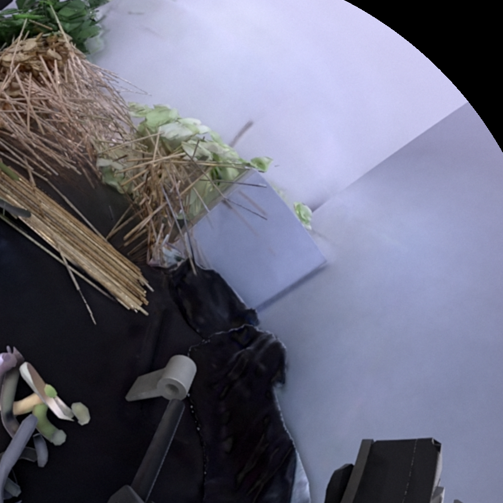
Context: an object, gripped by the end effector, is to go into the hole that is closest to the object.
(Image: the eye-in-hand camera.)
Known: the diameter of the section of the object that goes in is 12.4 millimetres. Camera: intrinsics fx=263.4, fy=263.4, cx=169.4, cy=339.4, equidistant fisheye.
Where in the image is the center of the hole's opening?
(171, 389)

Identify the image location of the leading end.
(177, 404)

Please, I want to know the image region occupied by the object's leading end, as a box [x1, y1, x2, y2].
[169, 398, 184, 409]

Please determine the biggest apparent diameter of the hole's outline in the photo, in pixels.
16 px

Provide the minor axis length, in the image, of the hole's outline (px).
11 px

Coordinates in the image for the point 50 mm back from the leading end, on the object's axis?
(154, 456)

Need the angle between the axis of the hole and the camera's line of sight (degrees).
48°

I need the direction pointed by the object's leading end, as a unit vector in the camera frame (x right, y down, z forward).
[0.31, -0.54, 0.78]

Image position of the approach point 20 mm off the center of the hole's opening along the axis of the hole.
(163, 407)

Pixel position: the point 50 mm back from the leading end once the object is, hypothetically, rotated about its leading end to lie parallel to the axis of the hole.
(154, 456)

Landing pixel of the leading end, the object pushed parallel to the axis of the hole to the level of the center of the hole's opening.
(181, 394)
